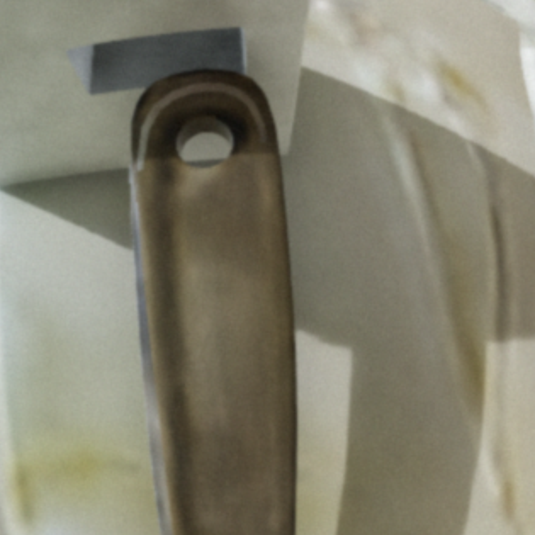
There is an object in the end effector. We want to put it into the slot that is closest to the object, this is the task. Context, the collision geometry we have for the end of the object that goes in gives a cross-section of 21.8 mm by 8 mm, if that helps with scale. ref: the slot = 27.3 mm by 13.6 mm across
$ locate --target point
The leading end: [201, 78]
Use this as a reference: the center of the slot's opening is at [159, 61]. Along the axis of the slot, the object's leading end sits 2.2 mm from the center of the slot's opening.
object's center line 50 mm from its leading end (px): [217, 394]
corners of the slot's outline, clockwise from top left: [63, 49], [244, 26], [246, 78], [89, 95]
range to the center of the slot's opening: 8.2 cm
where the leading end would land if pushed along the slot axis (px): [200, 68]
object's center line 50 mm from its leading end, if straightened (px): [216, 398]
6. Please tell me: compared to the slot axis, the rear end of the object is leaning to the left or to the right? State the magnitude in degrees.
right, 0.5°
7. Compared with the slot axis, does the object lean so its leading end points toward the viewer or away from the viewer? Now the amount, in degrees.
toward, 7.6°
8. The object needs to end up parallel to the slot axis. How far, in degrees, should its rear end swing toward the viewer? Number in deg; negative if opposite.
7.6
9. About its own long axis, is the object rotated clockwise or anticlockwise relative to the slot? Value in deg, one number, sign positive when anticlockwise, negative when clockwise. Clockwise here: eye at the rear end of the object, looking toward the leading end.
-1.4
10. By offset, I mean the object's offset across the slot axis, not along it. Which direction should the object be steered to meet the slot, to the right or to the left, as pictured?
It should be steered to the left.
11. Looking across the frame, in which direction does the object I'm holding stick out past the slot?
To the right.
